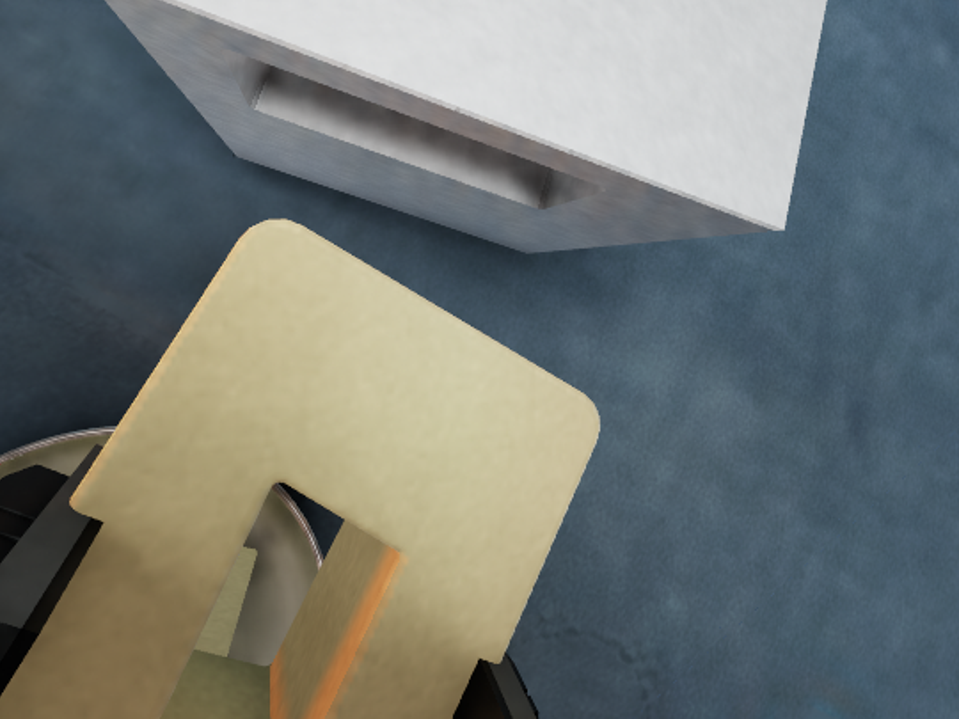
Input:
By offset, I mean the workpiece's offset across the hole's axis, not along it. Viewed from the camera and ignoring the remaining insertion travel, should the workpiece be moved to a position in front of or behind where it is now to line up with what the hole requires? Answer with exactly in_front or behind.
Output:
behind
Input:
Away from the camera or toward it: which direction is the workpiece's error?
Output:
Toward the camera.
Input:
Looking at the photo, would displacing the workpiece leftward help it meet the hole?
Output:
Yes
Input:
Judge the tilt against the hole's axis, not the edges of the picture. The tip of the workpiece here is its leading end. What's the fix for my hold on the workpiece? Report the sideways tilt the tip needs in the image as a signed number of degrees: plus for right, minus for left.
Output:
-14°
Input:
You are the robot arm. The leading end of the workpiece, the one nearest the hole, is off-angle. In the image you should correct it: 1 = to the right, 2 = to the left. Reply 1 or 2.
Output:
2
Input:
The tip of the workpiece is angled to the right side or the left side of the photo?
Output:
It is angled to the right side.
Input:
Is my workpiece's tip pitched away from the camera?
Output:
Yes.
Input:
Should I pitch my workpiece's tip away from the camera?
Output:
No.
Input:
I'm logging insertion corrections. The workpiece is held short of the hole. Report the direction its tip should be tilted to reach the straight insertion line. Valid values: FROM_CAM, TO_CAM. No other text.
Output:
TO_CAM
